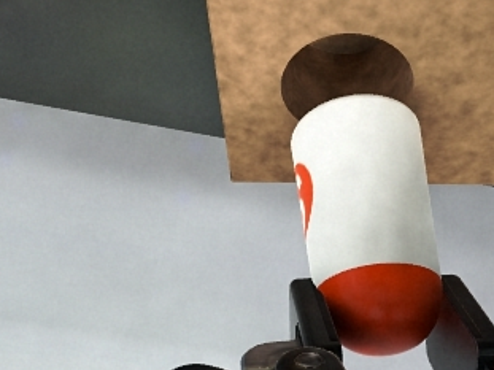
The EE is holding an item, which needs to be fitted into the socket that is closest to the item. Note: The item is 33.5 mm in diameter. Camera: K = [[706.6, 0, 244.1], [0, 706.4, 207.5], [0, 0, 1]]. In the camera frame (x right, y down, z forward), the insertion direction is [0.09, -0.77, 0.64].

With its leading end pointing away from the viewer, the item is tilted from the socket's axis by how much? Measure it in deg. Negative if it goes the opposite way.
-9

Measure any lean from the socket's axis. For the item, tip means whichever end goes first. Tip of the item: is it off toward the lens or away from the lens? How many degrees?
Toward the lens, 9°

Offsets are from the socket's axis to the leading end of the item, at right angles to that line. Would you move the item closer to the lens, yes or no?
Yes

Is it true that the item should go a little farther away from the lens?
No

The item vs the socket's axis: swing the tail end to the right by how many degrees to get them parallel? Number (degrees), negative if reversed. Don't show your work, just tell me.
-6

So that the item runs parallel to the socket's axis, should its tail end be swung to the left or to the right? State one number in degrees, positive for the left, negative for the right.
+6

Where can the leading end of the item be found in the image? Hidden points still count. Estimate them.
(353, 130)

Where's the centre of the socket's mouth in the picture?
(346, 87)

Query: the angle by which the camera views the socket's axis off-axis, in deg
40°

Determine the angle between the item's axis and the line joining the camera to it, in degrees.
53°

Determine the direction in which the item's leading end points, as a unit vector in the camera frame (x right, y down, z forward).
[-0.04, -0.85, 0.52]

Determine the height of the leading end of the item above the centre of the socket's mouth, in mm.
6.8 mm

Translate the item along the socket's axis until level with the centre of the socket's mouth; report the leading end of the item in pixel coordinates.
(353, 113)

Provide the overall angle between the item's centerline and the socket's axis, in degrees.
11°
